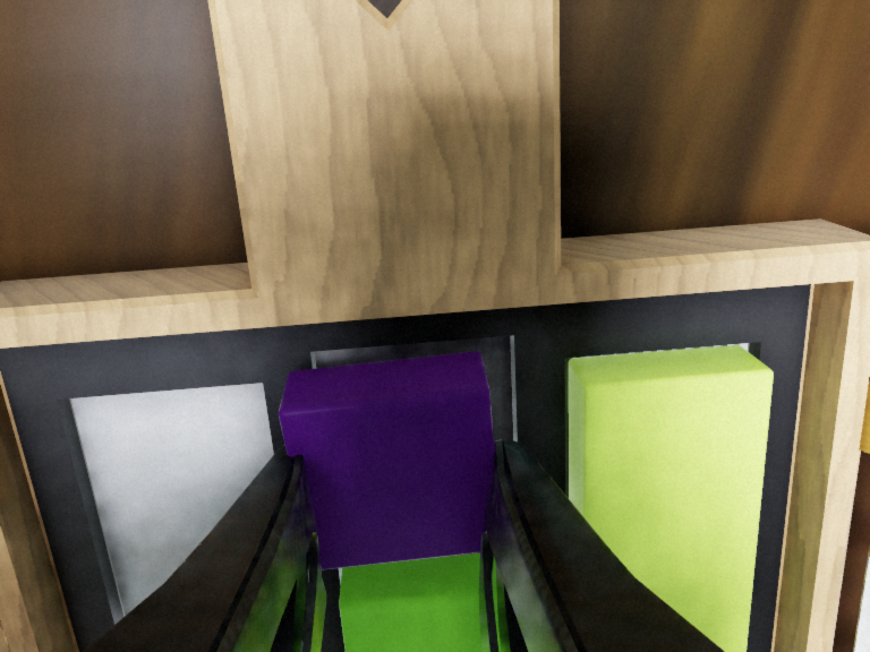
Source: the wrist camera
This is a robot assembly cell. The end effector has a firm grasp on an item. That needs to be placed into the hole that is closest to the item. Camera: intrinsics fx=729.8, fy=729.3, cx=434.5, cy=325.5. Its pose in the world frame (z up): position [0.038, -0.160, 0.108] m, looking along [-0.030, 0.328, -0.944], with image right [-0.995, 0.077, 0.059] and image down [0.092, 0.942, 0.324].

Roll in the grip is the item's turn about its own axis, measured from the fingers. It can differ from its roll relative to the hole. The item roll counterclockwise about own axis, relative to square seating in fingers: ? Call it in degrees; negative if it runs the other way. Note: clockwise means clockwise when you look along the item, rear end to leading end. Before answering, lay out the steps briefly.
Across its leading end, its midline runs from (304, 449) to (487, 429)
Square in the fingers, that would run from (303, 441) to (487, 437)
So it's rolled about 6° counterclockwise
So: 6
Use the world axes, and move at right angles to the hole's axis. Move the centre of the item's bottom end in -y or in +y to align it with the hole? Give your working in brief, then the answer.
Move right ≈ 3.6 mm, along [-1.00, 0.04, 0.00]
Move away from the camera ≈ 0.6 mm, along [0.04, 1.00, 0.00]
y: 3.6 × 0.04 + 0.6 × 1.0 = 0.7 mm
So: +y
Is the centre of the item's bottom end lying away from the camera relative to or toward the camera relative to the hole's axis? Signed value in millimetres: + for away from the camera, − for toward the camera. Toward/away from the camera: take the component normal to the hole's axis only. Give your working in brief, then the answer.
Leading end at (395, 439), hole at (419, 434)
Gap along the axis ≈ 2.2 mm
Pushed straight in, it lands at (395, 432)
Its miss has a component of 3.6 px toward the camera
Scale that way ≈ 5.93 px/mm
Offset = 3.6 / 5.93 = 0.6 mm
So: -0.6
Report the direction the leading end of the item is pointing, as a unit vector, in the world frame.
[-0.02, -0.11, -0.99]
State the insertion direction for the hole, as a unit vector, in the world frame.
[0.00, 0.00, -1.00]
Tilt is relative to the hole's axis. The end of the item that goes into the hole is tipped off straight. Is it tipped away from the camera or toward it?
toward
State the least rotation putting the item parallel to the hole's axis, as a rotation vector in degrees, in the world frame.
[6, -1, 0]
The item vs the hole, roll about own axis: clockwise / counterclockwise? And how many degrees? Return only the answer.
Counterclockwise, 2 degrees
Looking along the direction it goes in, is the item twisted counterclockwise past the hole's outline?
Yes.
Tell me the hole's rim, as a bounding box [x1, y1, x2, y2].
[309, 334, 520, 527]
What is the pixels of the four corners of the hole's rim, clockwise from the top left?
(309, 351), (514, 334), (520, 510), (332, 527)
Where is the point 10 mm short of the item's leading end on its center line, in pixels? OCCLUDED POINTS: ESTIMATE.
(396, 481)
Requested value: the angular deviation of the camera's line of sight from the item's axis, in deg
34 degrees
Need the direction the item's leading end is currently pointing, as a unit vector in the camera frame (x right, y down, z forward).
[-0.05, -0.43, 0.90]
